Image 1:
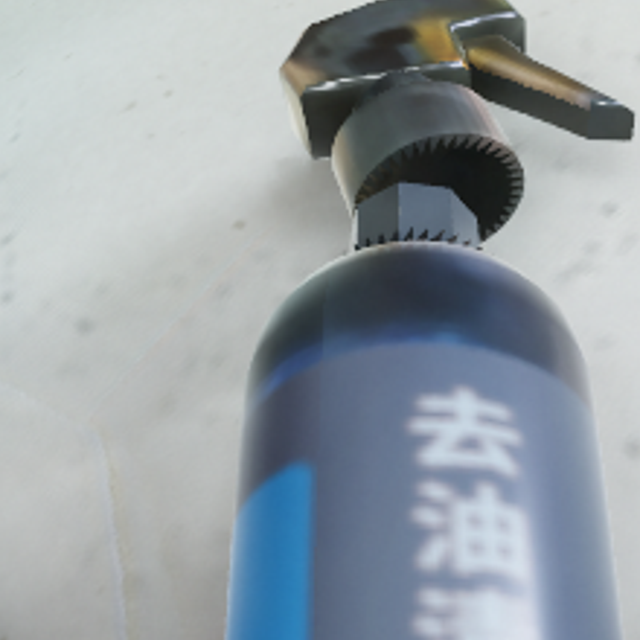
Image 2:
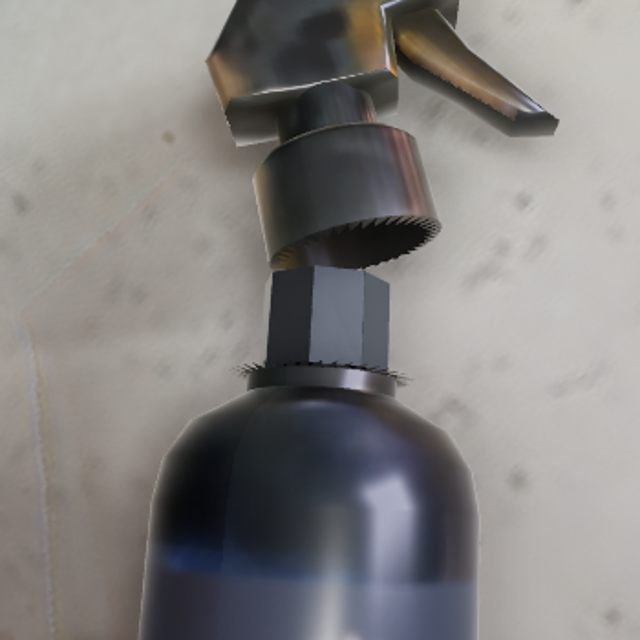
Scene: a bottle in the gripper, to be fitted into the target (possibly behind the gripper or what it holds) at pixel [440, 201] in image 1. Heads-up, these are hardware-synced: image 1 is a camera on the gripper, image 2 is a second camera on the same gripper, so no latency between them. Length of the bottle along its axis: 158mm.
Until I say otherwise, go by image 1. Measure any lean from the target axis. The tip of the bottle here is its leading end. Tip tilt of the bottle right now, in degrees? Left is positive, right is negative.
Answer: -13.4°

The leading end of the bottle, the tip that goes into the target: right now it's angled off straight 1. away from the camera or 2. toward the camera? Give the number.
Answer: 1

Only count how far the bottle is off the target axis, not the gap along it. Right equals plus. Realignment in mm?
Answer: 6 mm

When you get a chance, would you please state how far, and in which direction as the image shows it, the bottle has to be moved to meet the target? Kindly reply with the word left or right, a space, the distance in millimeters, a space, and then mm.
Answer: right 6 mm
